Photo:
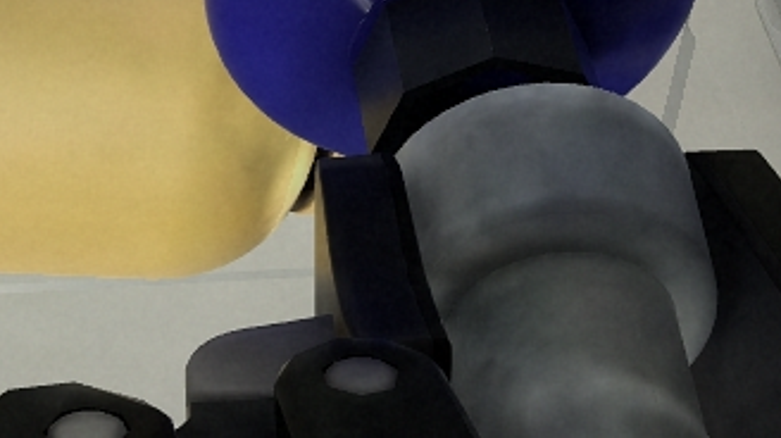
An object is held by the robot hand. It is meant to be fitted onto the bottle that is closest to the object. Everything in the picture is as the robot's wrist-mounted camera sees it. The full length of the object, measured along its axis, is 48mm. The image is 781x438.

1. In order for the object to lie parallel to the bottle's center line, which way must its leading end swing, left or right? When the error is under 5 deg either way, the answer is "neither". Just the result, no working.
neither
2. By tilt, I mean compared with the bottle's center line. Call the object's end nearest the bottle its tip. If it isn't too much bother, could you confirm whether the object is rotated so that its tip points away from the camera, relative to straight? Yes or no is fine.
Yes
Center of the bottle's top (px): (492,144)
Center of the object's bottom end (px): (530,199)
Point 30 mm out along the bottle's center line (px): (562,417)
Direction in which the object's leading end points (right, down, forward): [-0.02, -0.57, 0.82]
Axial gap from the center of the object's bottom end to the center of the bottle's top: 7.3 mm
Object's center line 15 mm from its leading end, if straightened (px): (567,335)
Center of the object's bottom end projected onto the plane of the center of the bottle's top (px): (514,140)
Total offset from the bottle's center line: 2.1 mm
